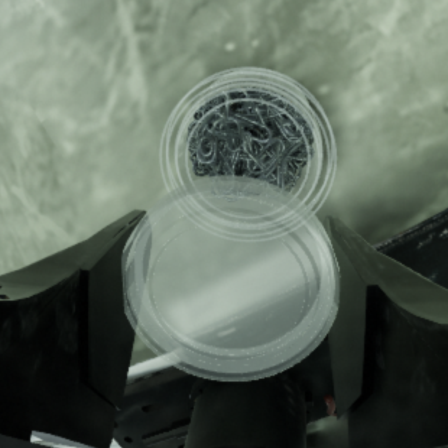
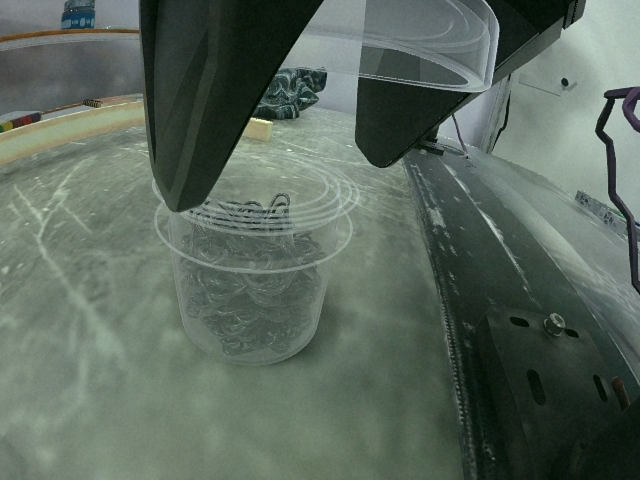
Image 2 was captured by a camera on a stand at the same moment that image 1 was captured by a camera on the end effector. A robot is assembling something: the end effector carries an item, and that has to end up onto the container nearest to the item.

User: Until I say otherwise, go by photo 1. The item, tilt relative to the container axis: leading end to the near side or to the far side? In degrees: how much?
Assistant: 4 degrees to the far side
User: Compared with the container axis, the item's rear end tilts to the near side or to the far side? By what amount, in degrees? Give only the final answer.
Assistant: 4 degrees to the near side
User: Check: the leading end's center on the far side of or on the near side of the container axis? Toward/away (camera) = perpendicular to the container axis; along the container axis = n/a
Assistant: Far side
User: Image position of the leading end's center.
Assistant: (230, 275)
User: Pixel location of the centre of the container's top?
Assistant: (247, 161)
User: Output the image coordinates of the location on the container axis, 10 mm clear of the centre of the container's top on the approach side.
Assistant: (245, 170)
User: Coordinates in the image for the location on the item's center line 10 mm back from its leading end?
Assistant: (228, 292)
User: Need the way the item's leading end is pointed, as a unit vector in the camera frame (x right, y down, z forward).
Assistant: [0.04, -0.21, 0.98]
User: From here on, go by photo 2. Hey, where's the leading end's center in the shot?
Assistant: (338, 62)
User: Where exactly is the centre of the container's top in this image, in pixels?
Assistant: (257, 174)
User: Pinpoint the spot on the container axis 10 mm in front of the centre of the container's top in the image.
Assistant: (260, 140)
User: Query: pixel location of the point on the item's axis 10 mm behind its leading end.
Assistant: (345, 17)
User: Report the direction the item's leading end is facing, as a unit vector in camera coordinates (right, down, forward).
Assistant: [-0.13, 0.88, 0.46]
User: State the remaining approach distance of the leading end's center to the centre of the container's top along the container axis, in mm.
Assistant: 33 mm
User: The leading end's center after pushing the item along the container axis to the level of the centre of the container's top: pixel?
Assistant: (312, 208)
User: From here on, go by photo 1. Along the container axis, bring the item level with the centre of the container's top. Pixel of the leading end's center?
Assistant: (239, 227)
